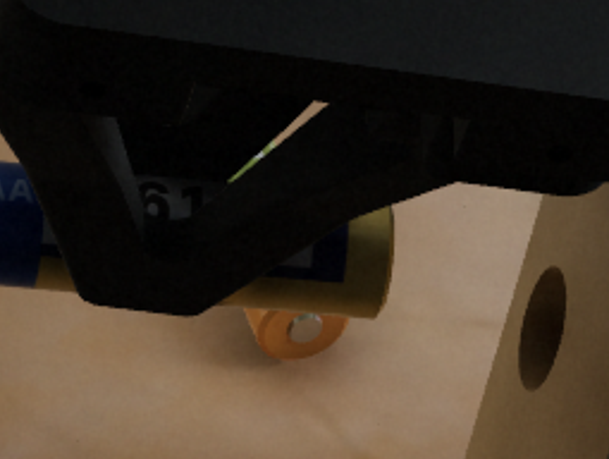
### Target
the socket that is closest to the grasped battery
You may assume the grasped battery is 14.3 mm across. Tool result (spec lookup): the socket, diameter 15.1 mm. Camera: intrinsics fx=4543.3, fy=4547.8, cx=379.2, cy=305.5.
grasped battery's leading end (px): (389, 259)
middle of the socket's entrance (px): (542, 328)
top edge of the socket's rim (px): (555, 265)
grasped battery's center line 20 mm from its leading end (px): (219, 243)
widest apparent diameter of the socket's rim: 128 px
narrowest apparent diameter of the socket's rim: 41 px
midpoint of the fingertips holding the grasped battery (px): (139, 246)
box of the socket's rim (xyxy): [518, 265, 566, 391]
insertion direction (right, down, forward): [0.94, 0.19, 0.29]
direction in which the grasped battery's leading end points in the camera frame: [0.98, 0.09, 0.16]
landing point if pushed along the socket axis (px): (547, 291)
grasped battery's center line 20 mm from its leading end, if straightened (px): (226, 225)
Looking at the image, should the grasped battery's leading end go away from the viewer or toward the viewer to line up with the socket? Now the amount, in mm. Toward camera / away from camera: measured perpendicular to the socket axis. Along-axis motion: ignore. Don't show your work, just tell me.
1.0 mm toward
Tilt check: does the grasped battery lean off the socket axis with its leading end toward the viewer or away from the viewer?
toward
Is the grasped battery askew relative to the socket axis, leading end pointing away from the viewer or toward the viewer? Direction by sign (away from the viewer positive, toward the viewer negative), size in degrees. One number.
-7
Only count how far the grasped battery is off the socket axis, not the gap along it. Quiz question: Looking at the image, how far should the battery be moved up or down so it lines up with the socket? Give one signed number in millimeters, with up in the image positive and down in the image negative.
-4.4 mm
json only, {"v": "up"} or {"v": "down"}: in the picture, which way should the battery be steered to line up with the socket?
{"v": "down"}
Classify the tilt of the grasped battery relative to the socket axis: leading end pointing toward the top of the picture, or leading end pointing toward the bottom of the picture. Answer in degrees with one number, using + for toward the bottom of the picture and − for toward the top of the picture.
-6
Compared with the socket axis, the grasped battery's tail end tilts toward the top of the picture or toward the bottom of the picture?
down
